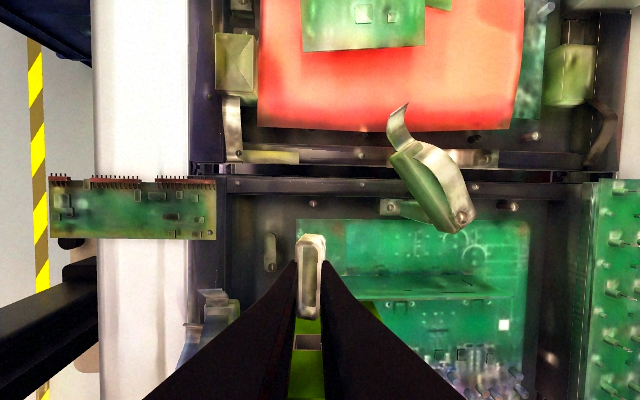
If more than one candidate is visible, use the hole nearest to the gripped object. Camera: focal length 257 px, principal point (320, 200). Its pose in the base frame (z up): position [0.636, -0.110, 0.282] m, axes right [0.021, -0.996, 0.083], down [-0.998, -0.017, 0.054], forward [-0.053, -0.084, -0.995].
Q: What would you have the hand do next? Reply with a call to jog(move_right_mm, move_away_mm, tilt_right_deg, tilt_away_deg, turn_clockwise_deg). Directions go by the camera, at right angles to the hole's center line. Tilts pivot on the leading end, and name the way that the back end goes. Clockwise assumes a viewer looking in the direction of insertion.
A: jog(0.1, 4.2, -1, 9, -11)
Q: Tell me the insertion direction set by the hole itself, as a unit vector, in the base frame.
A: [-1.00, 0.00, 0.00]
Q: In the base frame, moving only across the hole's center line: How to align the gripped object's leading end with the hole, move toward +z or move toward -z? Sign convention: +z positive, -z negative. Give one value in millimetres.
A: -4.2
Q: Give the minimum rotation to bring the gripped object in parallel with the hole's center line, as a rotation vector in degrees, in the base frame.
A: [0, 9, 0]
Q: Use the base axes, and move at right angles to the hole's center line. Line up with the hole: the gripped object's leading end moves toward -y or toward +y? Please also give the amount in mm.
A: -y, 0.3 mm
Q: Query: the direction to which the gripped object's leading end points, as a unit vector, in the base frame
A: [-0.99, 0.00, -0.15]
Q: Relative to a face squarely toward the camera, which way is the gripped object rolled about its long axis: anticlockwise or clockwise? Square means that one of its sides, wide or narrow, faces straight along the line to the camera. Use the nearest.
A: Clockwise
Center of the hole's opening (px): (308, 341)
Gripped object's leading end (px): (308, 312)
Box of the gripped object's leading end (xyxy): [294, 304, 322, 321]
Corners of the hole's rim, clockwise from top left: (296, 334), (321, 334), (322, 349), (294, 349)
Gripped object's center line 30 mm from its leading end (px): (310, 250)
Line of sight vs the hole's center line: 58°
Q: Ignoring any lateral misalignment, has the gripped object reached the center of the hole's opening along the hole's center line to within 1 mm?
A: No
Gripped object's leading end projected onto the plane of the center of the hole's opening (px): (308, 347)
